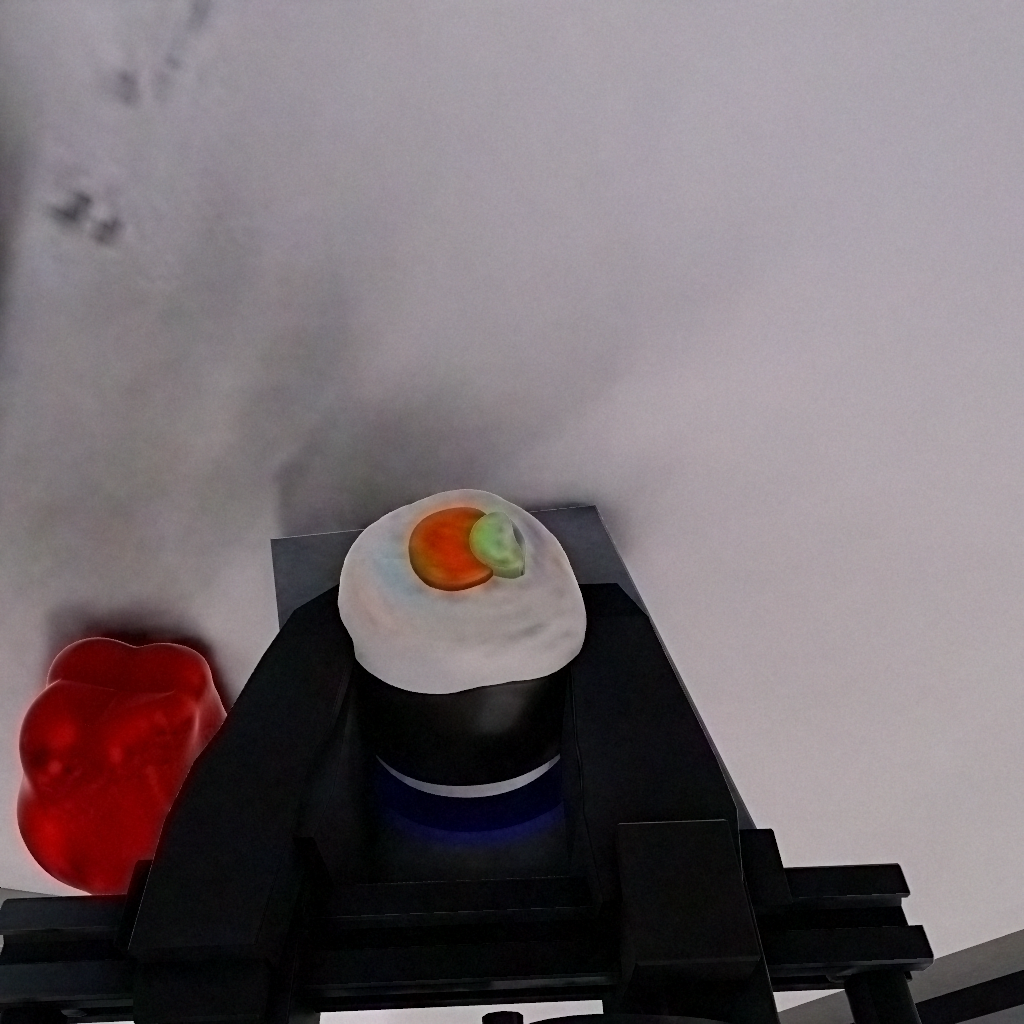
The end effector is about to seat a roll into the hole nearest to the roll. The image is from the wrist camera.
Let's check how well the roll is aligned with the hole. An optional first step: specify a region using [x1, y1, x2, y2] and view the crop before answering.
[240, 460, 740, 960]
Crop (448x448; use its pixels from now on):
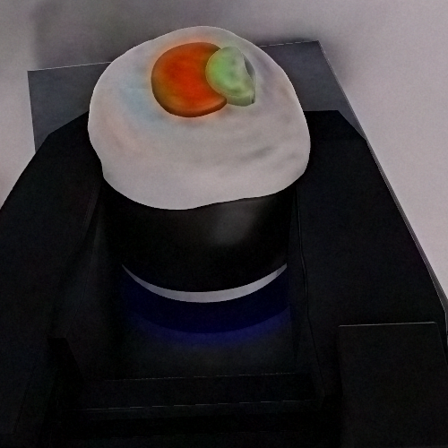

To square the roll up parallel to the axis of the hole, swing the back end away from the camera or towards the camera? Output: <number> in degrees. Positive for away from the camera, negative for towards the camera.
-1

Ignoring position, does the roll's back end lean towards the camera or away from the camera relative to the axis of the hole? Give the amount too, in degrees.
away, 1 degree

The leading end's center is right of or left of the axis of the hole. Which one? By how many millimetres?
left, 0.5 mm

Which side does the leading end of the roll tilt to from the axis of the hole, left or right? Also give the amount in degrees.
right, 8 degrees

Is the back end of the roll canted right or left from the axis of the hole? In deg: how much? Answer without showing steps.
left, 8 degrees

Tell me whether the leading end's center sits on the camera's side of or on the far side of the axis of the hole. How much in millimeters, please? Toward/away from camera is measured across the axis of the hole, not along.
far side, 2.0 mm

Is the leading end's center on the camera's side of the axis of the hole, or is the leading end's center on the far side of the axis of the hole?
far side
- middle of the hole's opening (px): (206, 239)
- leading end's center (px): (206, 222)
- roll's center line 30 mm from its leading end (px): (200, 110)
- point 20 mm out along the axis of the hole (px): (218, 175)
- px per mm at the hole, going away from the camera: 4.9
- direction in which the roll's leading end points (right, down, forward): [-0.01, 0.74, 0.67]
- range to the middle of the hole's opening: 13.4 cm
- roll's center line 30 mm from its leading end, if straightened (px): (226, 116)
